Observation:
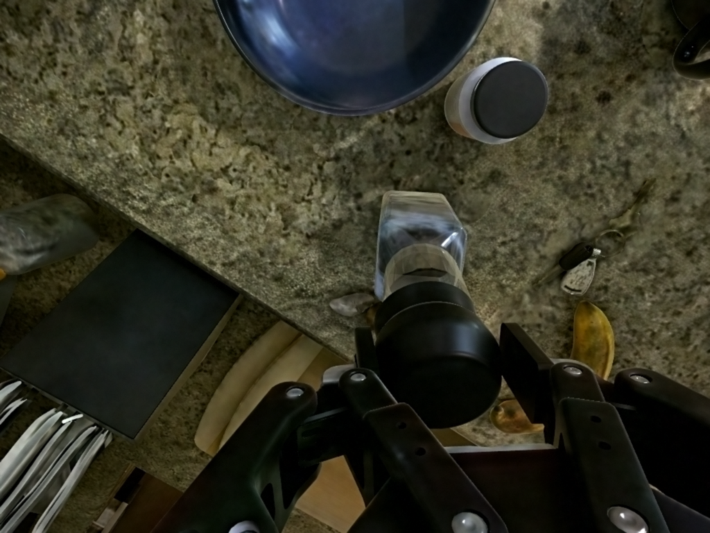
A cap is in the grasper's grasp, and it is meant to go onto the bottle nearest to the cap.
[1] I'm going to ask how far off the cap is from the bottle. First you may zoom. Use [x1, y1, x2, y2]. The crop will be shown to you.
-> [350, 240, 540, 430]
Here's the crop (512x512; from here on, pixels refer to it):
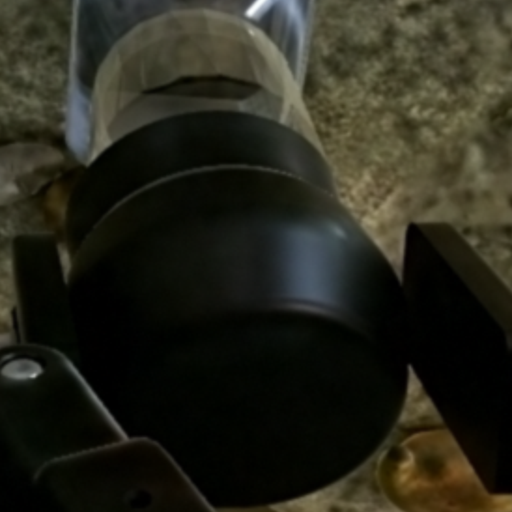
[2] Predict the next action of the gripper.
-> Swing the cap's tail end 4° to the left and 13° toward the viewer, pivoting on its leading end. Shift the cap 2 mm to the right. Then guide it straight on.
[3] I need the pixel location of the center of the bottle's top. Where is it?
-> (206, 189)
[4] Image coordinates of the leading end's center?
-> (200, 221)
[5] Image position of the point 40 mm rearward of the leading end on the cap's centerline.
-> (248, 406)
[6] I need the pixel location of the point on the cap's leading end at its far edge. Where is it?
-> (213, 316)
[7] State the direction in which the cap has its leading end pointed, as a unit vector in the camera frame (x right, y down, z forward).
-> [-0.02, -0.54, 0.84]
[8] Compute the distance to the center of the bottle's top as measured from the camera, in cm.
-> 20.0 cm
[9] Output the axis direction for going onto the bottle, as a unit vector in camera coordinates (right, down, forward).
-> [0.09, -0.36, 0.93]
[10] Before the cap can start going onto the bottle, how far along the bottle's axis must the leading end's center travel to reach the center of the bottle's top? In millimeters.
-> 11 mm
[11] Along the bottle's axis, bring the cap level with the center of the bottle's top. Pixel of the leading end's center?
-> (195, 190)
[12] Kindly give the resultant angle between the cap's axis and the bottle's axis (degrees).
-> 13°
